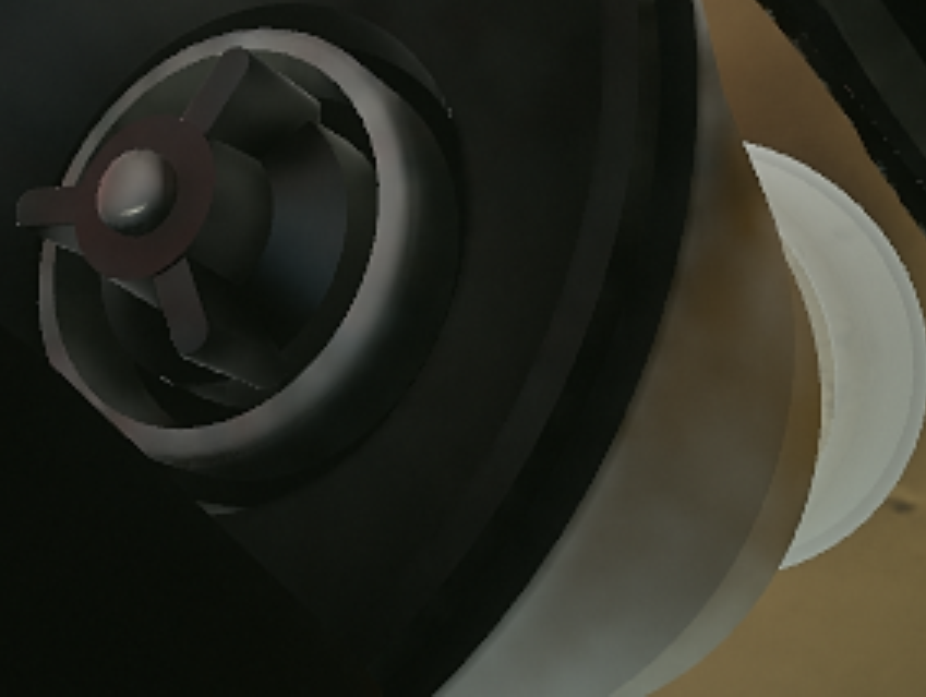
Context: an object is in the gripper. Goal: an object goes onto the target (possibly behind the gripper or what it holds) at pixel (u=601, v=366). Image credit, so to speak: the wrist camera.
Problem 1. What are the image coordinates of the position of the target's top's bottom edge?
[610, 598]
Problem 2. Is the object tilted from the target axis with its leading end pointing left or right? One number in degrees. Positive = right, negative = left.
10.9
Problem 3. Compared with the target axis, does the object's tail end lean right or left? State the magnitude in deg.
Left, 10.9°
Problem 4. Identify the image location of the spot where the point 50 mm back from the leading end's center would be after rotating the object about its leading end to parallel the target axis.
[266, 444]
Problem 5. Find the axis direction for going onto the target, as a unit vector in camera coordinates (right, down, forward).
[0.37, 0.17, 0.91]
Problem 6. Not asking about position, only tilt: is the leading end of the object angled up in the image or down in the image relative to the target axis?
Down
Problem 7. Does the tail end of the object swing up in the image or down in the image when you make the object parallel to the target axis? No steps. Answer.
Down
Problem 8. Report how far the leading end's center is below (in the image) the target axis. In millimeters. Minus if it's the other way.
1.6
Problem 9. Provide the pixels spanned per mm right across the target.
11.0
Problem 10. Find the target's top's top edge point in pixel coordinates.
[593, 148]
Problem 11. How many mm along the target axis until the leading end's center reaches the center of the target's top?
Unclear when looking along the axis: roughly 11 to 26 mm. A side view would settle it.
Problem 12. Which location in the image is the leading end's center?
[511, 394]
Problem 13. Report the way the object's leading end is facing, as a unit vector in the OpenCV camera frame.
[0.53, 0.39, 0.75]
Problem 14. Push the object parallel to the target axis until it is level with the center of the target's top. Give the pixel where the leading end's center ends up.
[564, 383]
